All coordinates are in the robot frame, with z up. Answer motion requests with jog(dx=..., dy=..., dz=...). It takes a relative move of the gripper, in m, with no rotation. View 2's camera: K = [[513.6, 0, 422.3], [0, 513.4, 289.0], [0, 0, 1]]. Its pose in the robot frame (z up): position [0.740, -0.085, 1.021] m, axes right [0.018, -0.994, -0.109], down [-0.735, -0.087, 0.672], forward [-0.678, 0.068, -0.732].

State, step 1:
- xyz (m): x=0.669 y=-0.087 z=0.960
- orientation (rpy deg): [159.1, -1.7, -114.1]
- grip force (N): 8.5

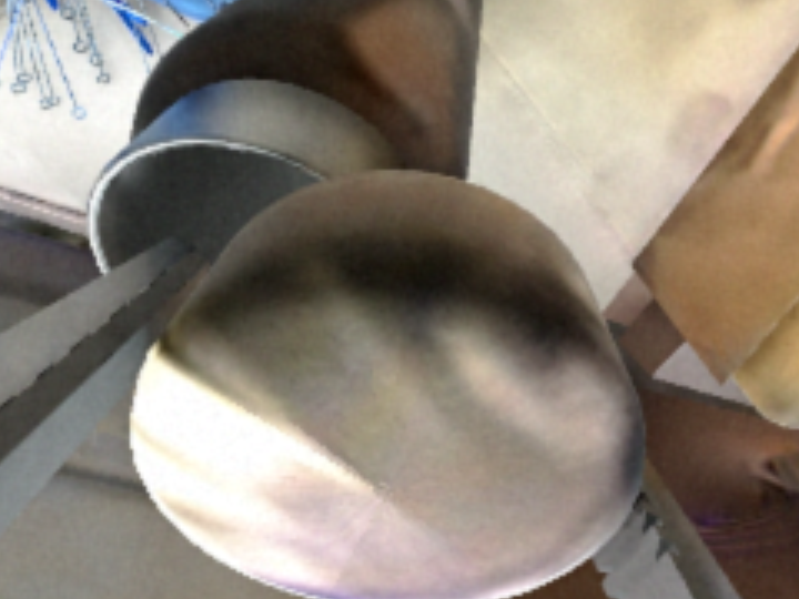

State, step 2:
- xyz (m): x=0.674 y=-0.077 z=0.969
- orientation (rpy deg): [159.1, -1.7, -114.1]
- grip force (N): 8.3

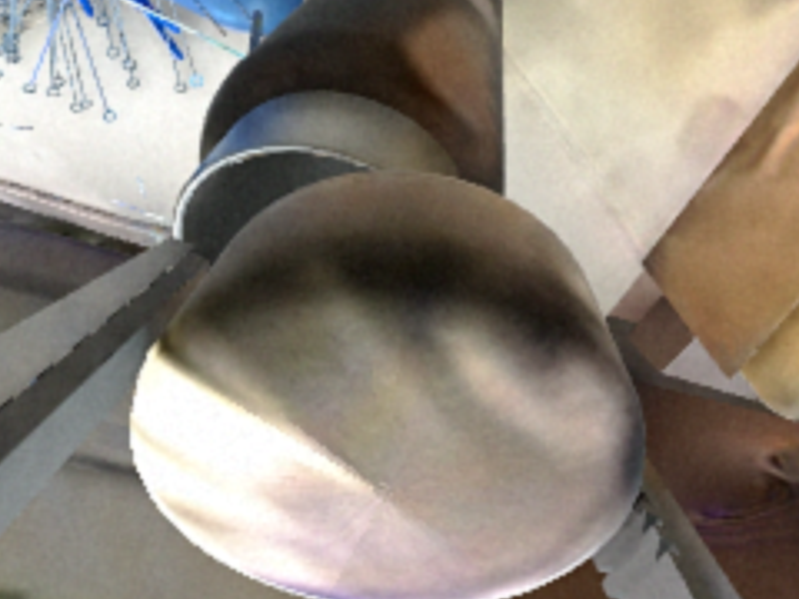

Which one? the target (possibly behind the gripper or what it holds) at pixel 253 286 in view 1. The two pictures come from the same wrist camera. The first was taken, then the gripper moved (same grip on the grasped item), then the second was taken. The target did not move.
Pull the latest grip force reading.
8.3 N
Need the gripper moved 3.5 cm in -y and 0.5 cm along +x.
jog(dx=0.005, dy=-0.035, dz=0.000)
